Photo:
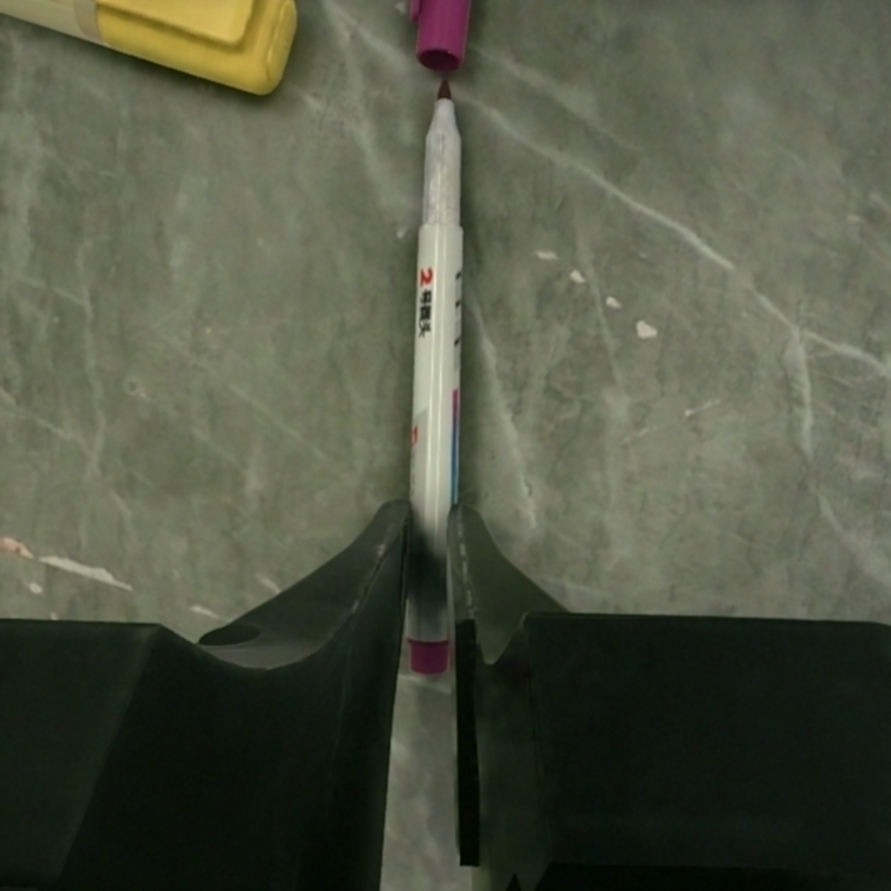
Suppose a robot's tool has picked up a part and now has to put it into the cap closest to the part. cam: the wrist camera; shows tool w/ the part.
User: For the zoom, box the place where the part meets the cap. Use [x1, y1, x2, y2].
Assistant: [350, 30, 540, 220]
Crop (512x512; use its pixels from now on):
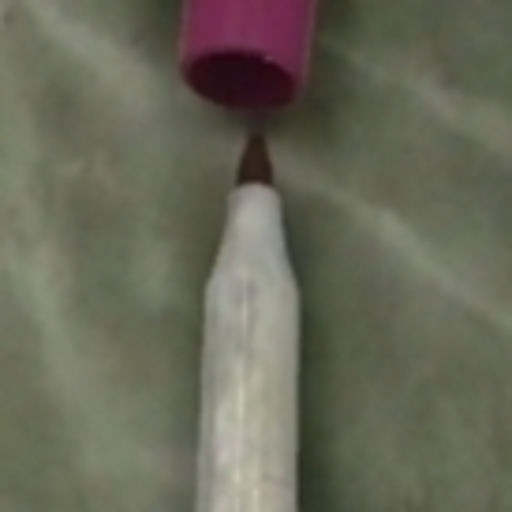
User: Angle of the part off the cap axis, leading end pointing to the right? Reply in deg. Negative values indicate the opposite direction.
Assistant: -4
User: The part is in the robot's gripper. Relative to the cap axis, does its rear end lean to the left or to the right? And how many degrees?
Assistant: 4° right
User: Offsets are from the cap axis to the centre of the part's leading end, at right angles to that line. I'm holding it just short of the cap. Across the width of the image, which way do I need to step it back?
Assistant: To the left.
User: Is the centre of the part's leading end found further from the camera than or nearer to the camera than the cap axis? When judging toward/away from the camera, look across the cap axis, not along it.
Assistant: further
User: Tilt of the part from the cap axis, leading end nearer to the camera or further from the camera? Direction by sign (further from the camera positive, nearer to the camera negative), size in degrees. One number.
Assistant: 7
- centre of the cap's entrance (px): x=241, y=81
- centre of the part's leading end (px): x=256, y=134
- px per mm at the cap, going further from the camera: 5.9
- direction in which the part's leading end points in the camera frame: [0.03, -1.00, 0.03]
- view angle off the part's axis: 59°
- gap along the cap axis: 3.4 mm
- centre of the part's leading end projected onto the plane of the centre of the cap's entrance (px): x=260, y=93
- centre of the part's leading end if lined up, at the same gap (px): x=237, y=122
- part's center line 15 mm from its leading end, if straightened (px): x=237, y=313
